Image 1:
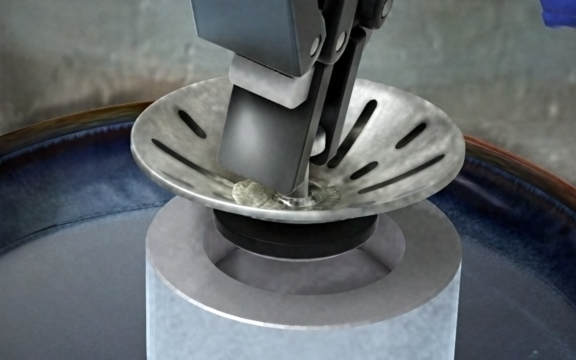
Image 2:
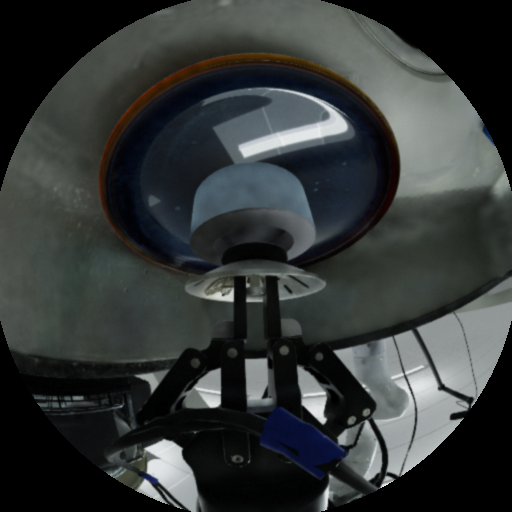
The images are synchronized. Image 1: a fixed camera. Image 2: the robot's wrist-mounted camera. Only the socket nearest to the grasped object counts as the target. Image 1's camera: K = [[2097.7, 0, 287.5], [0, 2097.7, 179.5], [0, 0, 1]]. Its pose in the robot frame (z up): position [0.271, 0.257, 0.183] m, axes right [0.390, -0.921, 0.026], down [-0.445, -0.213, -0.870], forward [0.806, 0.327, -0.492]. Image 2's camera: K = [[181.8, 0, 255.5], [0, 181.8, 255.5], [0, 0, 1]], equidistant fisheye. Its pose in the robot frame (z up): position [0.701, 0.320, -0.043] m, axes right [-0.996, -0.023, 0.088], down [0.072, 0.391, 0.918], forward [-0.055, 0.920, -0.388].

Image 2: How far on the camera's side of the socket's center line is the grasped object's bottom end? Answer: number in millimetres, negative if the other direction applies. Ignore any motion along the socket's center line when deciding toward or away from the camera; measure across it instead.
-2.5
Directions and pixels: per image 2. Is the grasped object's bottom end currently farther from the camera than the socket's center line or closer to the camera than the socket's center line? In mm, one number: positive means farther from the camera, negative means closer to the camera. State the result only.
2.5
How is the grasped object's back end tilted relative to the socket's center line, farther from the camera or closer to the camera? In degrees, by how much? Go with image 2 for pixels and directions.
Farther, 1°
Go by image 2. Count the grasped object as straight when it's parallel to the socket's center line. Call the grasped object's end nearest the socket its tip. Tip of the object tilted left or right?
Right
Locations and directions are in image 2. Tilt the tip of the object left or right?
Left
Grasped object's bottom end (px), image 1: x=294, y=230
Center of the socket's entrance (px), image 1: x=303, y=240
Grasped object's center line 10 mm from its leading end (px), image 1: x=296, y=194
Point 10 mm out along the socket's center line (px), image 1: x=305, y=206
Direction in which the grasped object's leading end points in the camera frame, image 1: [-0.03, 0.90, 0.44]
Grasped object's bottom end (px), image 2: x=254, y=252
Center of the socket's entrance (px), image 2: x=253, y=247
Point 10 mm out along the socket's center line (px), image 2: x=255, y=262
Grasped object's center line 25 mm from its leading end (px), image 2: x=255, y=291
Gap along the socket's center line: 2.4 mm
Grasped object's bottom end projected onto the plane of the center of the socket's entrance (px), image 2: x=253, y=249
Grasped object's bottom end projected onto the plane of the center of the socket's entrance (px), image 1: x=294, y=238
